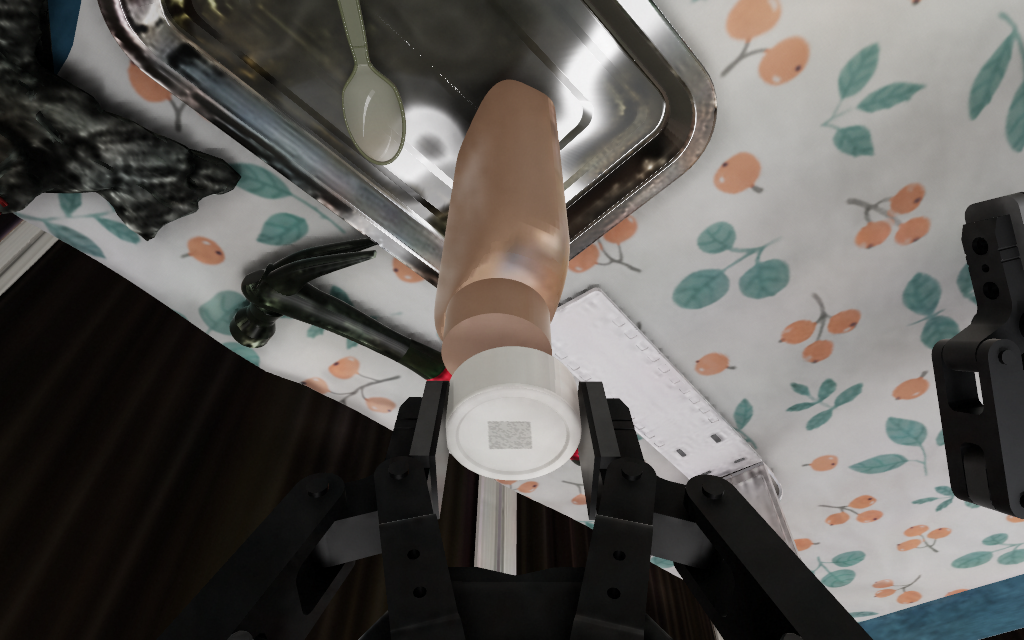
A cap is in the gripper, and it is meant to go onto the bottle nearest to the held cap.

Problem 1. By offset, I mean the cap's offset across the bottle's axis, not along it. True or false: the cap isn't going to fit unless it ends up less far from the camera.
True
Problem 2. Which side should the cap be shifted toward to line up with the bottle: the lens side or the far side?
the lens side
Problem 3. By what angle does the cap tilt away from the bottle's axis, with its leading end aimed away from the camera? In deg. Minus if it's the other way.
5
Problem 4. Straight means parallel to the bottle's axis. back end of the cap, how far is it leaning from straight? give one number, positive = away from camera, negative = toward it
-5°
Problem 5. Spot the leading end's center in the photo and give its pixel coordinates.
[512, 395]
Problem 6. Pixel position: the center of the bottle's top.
[496, 355]
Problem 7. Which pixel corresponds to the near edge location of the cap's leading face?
[513, 345]
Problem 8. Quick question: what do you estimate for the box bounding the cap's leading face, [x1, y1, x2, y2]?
[447, 345, 577, 439]
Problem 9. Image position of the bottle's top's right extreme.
[552, 356]
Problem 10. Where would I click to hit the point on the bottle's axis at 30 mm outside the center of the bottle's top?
[494, 427]
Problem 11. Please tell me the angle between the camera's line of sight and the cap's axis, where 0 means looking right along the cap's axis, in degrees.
44 degrees
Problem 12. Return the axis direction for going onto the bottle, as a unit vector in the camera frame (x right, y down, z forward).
[0.01, -0.66, 0.75]
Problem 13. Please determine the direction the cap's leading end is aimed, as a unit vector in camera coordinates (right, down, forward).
[0.00, -0.60, 0.80]
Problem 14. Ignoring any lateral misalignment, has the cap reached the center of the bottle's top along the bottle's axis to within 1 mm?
no
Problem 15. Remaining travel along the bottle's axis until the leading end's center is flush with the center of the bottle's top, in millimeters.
14.4 mm
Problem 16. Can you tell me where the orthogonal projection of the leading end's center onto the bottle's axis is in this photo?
[495, 387]
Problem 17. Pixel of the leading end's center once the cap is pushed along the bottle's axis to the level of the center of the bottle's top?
[512, 363]
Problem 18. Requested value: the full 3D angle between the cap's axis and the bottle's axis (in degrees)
5 degrees
